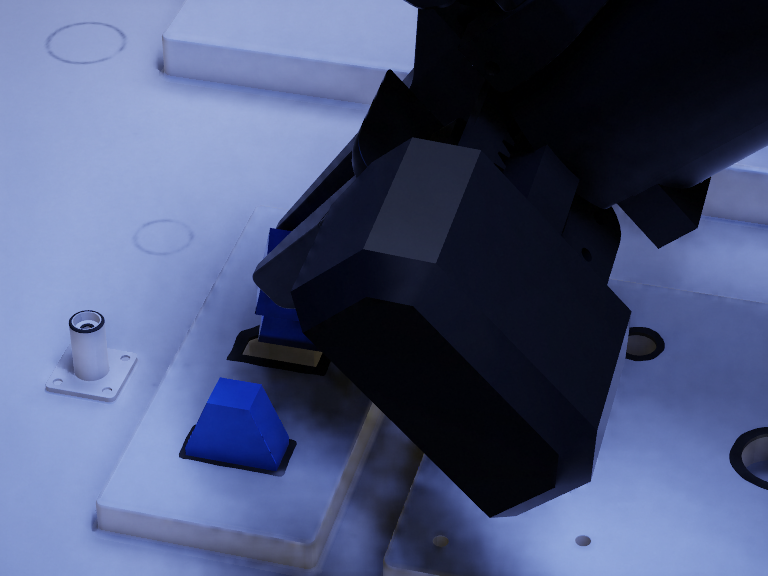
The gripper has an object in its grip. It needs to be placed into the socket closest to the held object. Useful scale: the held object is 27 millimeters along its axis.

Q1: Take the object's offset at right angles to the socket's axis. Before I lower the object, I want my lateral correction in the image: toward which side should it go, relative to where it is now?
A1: The left.

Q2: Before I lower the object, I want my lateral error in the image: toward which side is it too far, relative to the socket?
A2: The right.

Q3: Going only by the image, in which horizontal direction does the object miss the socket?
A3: Rightward

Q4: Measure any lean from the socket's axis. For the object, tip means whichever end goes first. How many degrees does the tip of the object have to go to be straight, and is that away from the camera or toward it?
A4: 6.1°, toward the camera

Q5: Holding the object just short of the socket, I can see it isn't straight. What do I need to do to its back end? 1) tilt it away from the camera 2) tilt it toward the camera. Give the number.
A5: 1

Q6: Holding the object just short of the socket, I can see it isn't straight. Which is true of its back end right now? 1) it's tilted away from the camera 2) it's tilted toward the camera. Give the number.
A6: 2

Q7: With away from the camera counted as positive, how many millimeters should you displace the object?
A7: 1.7 mm

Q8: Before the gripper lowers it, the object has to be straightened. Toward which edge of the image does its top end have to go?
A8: Left

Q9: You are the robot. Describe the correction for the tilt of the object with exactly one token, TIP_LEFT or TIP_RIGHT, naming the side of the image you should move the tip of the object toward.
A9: TIP_RIGHT

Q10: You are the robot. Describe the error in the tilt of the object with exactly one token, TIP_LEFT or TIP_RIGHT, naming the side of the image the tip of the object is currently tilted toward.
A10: TIP_LEFT
